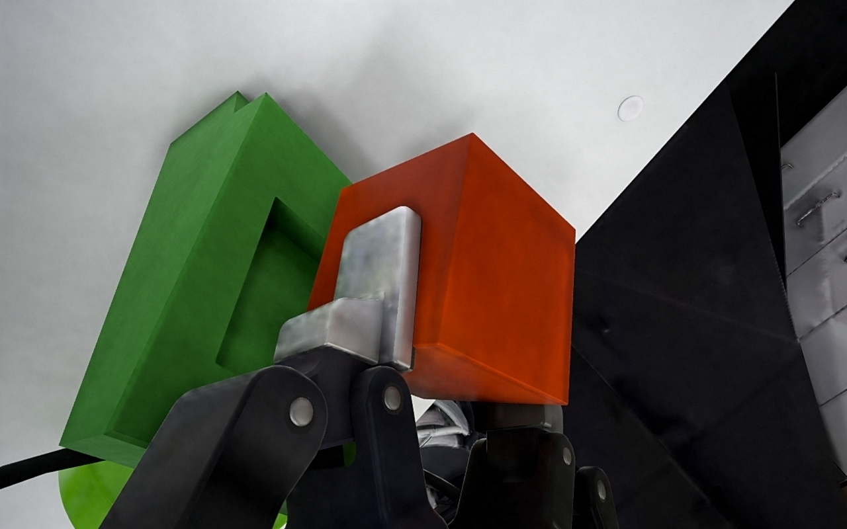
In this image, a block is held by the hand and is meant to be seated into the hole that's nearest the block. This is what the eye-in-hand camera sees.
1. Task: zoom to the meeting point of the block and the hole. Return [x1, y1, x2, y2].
[110, 59, 580, 529]
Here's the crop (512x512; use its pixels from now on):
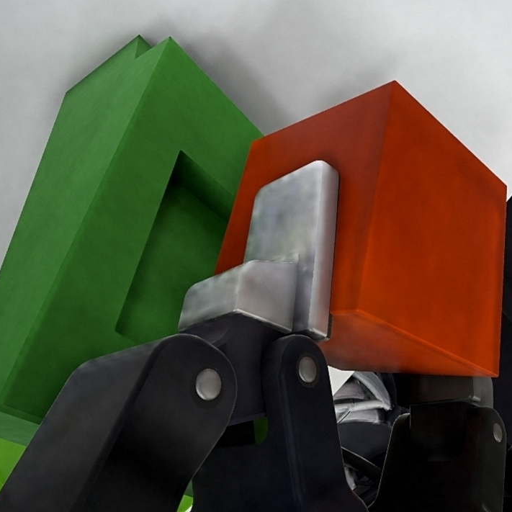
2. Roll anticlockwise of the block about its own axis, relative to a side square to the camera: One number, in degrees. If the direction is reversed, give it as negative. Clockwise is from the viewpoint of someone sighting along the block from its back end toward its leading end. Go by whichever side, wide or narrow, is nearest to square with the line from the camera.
-29.1
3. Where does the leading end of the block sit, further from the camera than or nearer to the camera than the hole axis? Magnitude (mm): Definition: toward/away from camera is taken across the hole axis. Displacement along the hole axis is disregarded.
further, 17.3 mm
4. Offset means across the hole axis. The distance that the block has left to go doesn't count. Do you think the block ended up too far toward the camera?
No
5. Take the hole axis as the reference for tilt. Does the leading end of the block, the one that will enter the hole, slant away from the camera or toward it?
away
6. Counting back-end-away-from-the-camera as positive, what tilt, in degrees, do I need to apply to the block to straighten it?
15.5 degrees
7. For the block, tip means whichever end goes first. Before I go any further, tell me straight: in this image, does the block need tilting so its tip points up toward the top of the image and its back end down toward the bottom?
No
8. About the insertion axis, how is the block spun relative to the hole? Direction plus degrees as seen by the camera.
CCW 7.6°
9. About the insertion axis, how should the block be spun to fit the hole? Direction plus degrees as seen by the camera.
CW 7.6°
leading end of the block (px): (297, 259)
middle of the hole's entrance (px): (226, 281)
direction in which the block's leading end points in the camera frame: [-0.72, 0.17, 0.67]
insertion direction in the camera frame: [-0.84, 0.29, 0.45]
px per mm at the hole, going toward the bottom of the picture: 3.7
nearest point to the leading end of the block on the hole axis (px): (263, 269)
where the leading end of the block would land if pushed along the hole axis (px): (264, 270)
